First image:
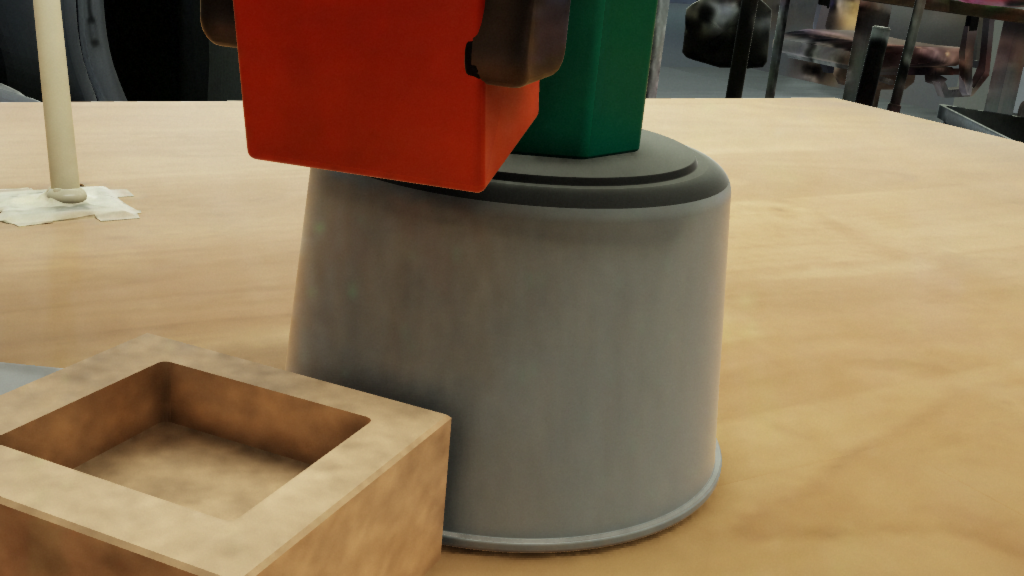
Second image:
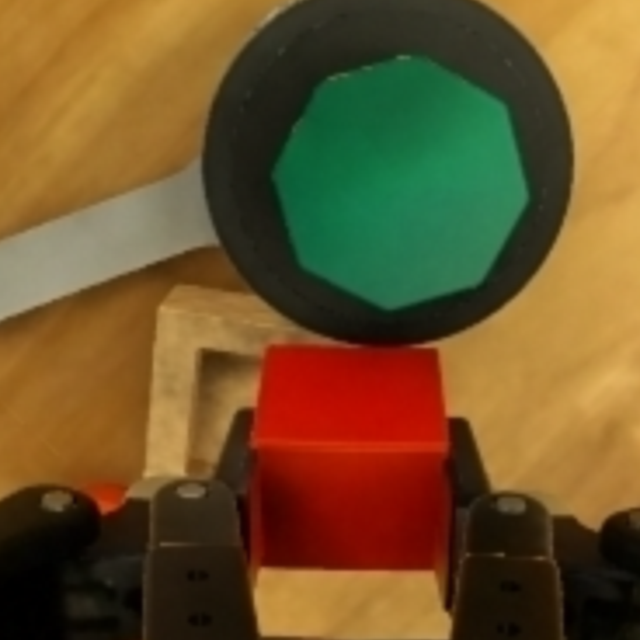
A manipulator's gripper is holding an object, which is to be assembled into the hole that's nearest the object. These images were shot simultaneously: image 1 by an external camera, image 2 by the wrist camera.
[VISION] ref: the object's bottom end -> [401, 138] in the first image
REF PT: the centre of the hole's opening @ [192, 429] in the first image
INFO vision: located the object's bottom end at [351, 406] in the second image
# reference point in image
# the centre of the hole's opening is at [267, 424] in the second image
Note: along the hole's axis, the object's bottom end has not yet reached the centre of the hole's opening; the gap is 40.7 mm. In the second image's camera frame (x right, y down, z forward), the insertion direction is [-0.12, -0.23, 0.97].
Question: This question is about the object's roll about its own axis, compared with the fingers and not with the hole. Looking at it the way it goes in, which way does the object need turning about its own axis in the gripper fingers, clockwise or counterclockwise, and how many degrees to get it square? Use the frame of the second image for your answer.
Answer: 2° clockwise
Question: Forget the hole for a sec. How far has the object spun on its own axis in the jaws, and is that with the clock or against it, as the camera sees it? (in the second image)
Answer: 2 degrees against the clock
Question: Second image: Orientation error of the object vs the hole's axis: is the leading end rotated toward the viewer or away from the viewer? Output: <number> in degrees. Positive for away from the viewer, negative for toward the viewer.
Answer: -13
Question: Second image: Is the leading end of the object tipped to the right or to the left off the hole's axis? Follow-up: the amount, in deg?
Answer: 2 degrees left
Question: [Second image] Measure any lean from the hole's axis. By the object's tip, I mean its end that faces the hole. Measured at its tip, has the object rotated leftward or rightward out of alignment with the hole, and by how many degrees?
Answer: Leftward, 2°
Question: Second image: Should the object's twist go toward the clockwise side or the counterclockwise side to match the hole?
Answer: clockwise
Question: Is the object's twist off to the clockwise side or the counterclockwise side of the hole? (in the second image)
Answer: counterclockwise
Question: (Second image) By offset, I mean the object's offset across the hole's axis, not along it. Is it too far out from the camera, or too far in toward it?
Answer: Too far in toward the camera, 23.1 mm.
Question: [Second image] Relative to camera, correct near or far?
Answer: Far
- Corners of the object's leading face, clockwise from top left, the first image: [245, 161], [334, 89], [541, 117], [482, 197]
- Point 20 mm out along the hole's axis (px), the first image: [192, 294]
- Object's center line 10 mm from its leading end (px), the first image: [399, 70]
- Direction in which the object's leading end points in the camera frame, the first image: [-0.02, 0.86, 0.51]
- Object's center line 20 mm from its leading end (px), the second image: [350, 467]
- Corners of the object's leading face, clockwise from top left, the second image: [265, 340], [440, 344], [432, 465], [270, 462]
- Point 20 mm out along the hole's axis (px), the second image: [259, 457]
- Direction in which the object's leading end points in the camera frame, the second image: [-0.10, -0.44, 0.89]
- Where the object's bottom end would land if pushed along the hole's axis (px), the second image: [352, 346]
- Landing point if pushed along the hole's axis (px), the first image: [385, 402]
